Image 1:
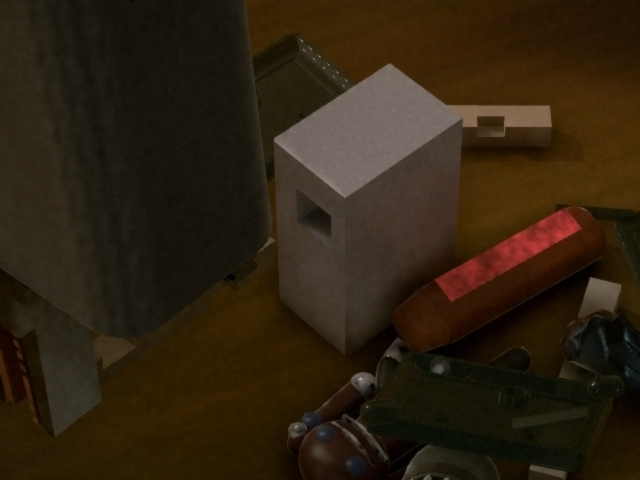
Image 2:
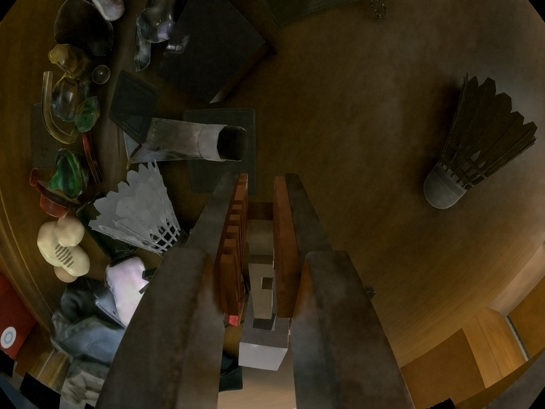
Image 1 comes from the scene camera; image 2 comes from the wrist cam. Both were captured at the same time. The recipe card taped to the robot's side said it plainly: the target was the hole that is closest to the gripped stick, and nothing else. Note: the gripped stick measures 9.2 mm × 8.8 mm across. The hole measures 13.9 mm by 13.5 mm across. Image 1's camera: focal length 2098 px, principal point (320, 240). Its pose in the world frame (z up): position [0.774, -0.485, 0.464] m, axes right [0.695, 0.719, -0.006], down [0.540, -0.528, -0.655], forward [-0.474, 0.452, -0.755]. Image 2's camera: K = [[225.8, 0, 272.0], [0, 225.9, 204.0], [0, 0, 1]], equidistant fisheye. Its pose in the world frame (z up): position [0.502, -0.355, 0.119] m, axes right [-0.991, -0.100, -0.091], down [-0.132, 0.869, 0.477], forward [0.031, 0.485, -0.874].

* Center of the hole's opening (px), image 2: (264, 320)
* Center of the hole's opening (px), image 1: (313, 218)
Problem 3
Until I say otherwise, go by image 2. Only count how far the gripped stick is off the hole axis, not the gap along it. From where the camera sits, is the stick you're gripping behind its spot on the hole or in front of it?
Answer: In front
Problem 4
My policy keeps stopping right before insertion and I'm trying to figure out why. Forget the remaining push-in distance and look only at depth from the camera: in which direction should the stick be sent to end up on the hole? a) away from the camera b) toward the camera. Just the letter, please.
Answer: a
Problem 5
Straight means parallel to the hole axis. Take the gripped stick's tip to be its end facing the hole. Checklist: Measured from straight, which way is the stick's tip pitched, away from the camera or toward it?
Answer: The tip is pitched 9° away from the camera.
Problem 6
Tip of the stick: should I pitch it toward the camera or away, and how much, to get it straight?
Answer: Toward, 9°
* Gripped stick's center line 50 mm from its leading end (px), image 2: (261, 255)
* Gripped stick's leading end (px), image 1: (261, 244)
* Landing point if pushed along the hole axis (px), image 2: (260, 328)
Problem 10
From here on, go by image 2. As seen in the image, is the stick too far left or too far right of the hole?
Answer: Too far left
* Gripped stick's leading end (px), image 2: (263, 311)
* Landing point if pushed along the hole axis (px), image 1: (318, 206)
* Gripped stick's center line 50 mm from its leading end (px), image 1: (125, 336)
